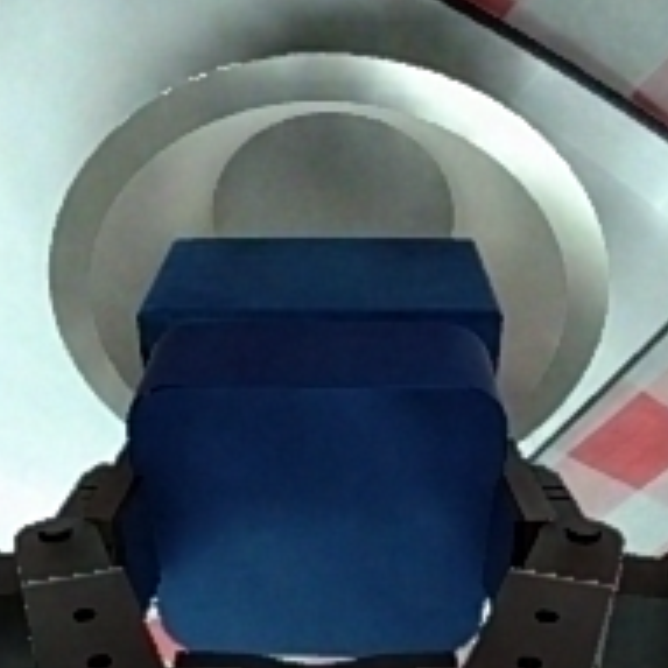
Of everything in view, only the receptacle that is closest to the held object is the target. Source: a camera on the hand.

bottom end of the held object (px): (324, 368)
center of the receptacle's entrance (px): (326, 321)
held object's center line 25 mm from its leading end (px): (322, 430)
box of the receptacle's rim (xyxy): [91, 103, 565, 473]
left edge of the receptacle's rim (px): (91, 309)
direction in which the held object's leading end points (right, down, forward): [-0.01, -0.51, 0.86]
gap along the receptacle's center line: 17.2 mm
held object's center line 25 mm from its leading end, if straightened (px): (319, 453)
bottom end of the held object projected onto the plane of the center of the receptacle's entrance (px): (327, 319)
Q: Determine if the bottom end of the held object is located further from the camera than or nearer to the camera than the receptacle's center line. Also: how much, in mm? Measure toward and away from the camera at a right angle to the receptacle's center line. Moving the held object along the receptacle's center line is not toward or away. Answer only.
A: 0.6 mm nearer
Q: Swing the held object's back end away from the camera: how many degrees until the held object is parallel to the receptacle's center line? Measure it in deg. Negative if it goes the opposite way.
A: 14.3
